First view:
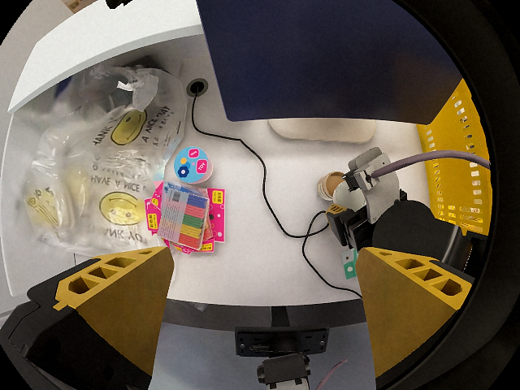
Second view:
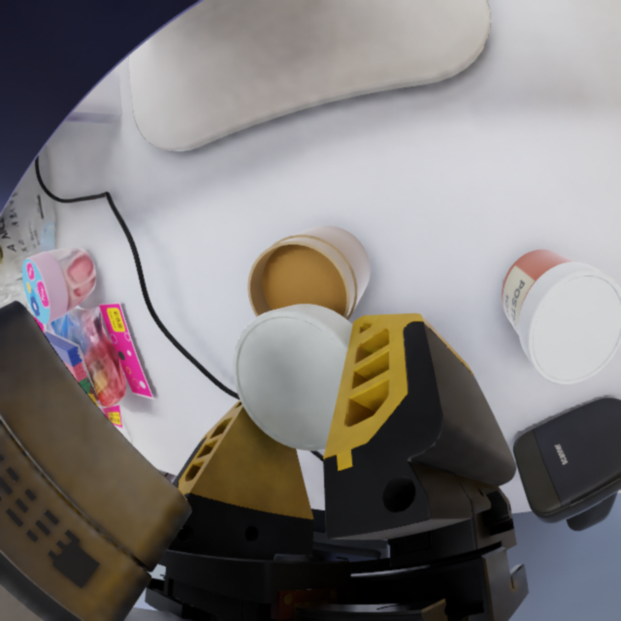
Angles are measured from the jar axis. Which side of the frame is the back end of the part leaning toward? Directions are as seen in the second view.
Left
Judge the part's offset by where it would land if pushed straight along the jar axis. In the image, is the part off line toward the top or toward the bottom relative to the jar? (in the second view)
Toward the bottom
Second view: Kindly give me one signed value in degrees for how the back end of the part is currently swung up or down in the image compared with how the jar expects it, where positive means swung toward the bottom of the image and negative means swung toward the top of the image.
-11°
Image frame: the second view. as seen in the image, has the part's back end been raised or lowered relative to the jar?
it's been raised.
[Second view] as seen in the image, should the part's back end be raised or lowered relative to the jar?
it should be lowered.
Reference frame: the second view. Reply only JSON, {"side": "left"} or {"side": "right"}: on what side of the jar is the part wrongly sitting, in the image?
{"side": "right"}
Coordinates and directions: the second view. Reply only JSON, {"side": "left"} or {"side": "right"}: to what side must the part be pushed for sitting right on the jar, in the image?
{"side": "left"}
